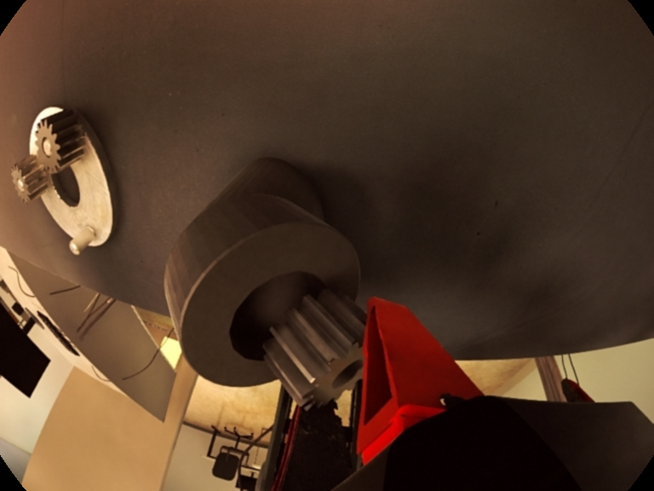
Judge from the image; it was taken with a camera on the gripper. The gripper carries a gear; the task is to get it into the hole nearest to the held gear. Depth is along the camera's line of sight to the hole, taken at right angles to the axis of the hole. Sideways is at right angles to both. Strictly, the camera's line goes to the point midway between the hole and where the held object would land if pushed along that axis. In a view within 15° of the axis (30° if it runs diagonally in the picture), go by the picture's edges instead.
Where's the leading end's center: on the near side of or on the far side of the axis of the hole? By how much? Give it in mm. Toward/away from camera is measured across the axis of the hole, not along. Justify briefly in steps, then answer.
Leading end at (307, 330), hole at (283, 320)
Gap along the axis ≈ 3.0 mm
Pushed straight in, it lands at (303, 325)
Its miss has a component of 17.3 px to the far side
Scale that way ≈ 1.51 px/mm
Offset = 17.3 / 1.51 = 11.5 mm
So: 11.5 mm to the far side
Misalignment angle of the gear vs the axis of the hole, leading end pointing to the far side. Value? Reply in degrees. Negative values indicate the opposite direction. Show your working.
Leading end at (307, 330)
20 mm back along its center line: (339, 364)
If it were straight, that would be at (338, 363)
The difference has a component of 1.5 px to the far side
At about 1.09 px/mm, that's 1.5 / 1.09 = 1.4 mm
Its tail end leans asin(1.4 / 20) = 4° that way, so its leading end points to the near side
So: -4
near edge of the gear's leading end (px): (288, 306)
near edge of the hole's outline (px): (255, 288)
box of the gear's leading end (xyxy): [262, 288, 347, 365]
